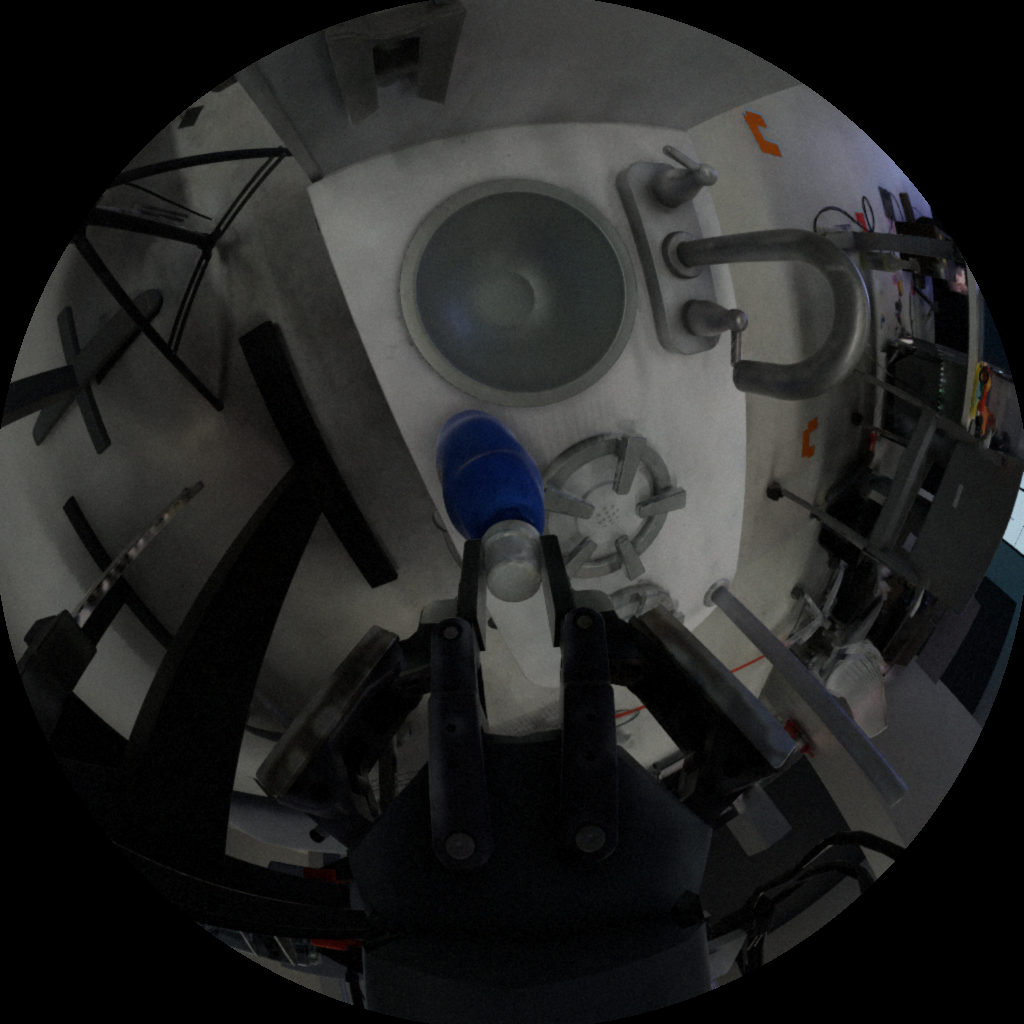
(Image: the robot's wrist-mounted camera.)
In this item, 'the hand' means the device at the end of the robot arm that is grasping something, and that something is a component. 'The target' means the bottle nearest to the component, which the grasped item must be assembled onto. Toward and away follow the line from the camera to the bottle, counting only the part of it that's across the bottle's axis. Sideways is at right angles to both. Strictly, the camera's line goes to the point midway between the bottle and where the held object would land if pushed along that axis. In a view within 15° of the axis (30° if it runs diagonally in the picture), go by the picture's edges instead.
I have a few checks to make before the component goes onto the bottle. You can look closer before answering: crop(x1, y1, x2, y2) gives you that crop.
crop(450, 500, 570, 620)
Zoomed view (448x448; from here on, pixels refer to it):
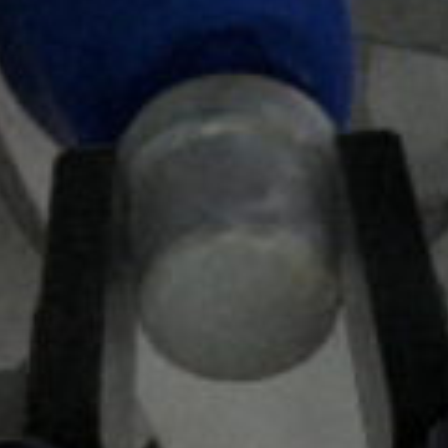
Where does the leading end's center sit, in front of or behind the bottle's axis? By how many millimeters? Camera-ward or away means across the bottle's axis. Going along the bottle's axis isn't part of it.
in front, 1.5 mm
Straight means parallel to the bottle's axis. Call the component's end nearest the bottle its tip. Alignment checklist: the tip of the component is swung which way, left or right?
right
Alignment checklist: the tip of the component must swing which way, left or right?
left
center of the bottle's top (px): (239, 133)
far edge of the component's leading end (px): (269, 257)
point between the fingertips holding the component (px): (233, 209)
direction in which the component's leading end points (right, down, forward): [-0.05, -0.47, 0.88]
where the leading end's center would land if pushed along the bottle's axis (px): (212, 133)
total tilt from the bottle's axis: 11 degrees
